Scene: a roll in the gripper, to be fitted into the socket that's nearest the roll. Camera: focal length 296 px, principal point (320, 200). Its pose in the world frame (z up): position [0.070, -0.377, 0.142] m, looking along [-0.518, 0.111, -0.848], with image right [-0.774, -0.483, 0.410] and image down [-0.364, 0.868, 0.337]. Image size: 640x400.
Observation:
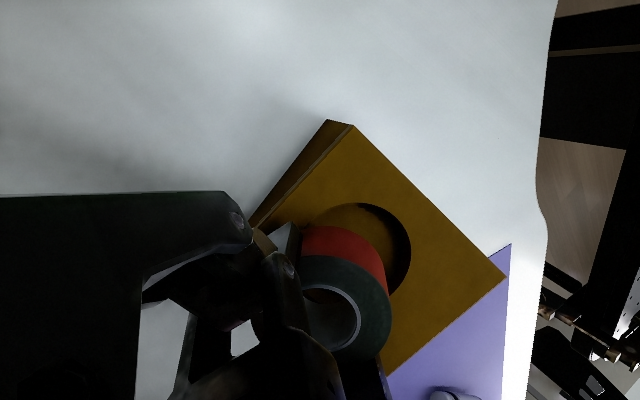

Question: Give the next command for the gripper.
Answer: Swing the roll's back end 6° right and 3° to the near side, pivoting on its leading end. Shift the roll 13 mm right and 5 mm to the near side. Then guide it straight in.
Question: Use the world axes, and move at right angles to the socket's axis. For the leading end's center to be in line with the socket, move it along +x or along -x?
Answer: -x
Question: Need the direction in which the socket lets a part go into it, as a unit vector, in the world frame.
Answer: [-0.40, -0.11, -0.91]
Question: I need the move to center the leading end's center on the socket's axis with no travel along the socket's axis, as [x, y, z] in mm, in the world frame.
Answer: [-6.5, -12.0, 4.3]
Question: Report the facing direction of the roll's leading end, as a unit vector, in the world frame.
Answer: [-0.44, -0.21, -0.87]
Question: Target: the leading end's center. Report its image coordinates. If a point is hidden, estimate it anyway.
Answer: (324, 279)
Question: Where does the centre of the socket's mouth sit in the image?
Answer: (352, 259)
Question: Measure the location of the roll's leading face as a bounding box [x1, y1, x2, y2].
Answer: [266, 225, 384, 326]
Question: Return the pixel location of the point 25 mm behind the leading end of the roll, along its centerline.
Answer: (320, 318)
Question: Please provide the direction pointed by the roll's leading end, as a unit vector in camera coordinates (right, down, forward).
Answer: [0.09, -0.32, 0.94]
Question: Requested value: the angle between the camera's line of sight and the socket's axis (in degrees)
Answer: 27°
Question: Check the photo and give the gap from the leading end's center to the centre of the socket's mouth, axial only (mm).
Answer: 6 mm
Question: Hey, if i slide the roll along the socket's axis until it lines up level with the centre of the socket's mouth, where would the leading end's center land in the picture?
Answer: (324, 272)
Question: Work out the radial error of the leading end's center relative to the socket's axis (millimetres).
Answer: 14 mm
